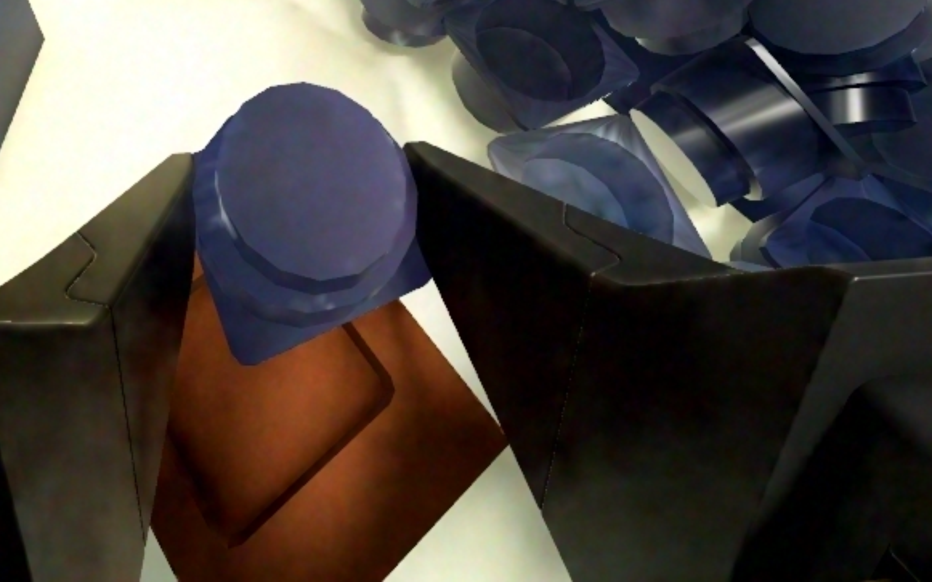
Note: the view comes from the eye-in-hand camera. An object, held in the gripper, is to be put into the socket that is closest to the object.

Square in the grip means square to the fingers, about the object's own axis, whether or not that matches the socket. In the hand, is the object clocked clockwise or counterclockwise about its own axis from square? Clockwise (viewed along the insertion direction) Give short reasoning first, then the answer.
Across its leading end, its midline runs from (199, 261) to (387, 183)
Square in the fingers, that would run from (194, 226) to (398, 214)
So it's rolled about 19° counterclockwise
So: Counterclockwise

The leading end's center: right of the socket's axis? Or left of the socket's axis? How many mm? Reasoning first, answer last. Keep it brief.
Leading end at (297, 220), socket at (254, 367)
Gap along the axis ≈ 14.9 mm
Pushed straight in, it lands at (292, 237)
Its miss has a component of 38.5 px right
Scale that way ≈ 4.54 px/mm
Offset = 38.5 / 4.54 = 8.5 mm
So: Right, 8.5 mm

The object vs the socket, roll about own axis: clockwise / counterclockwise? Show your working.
Across its leading end, its midline runs from (199, 261) to (387, 183)
Matched to the socket, that would run from (211, 284) to (373, 163)
So it's rolled about 14° clockwise
So: Clockwise

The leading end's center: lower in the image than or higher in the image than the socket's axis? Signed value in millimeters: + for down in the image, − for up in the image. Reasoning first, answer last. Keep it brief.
Leading end at (297, 220), socket at (254, 367)
Gap along the axis ≈ 14.9 mm
Pushed straight in, it lands at (292, 237)
Its miss has a component of 129.5 px up in the image
Scale that way ≈ 4.87 px/mm
Offset = 129.5 / 4.87 = 26.6 mm
So: -26.6
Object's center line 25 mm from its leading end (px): (308, 180)
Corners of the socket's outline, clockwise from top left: (108, 343), (275, 220), (402, 392), (226, 559)
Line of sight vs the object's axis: 16 degrees
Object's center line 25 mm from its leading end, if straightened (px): (308, 181)
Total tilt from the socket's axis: 1 degree
